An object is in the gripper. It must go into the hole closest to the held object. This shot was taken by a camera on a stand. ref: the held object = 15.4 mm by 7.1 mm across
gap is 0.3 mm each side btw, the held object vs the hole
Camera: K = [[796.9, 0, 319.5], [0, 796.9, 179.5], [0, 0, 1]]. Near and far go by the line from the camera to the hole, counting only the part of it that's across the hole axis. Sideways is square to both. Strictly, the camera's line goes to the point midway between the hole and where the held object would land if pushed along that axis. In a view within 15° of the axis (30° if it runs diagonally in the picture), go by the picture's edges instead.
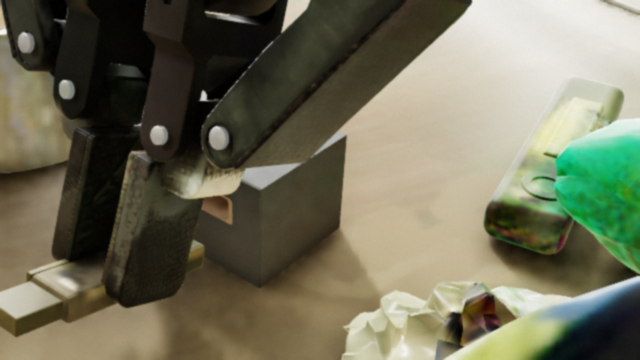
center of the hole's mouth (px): (207, 199)
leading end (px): (184, 245)
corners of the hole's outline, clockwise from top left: (186, 178), (228, 199), (228, 221), (187, 200)
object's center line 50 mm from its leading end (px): (23, 307)
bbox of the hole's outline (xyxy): [186, 178, 228, 221]
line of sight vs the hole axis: 55°
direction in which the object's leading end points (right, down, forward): [0.58, -0.21, 0.79]
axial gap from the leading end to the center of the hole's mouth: 14.2 mm
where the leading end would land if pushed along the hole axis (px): (221, 221)

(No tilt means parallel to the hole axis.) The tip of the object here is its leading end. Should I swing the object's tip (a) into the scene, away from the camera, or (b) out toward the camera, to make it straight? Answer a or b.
b

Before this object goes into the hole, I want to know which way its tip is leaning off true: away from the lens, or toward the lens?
Away from the lens

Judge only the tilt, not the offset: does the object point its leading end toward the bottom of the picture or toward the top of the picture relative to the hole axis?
down

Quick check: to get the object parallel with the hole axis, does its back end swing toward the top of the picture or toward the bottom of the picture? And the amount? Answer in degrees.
down, 10°

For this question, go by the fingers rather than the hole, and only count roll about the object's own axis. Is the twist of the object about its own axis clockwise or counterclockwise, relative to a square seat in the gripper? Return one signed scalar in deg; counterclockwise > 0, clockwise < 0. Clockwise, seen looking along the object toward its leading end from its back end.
3
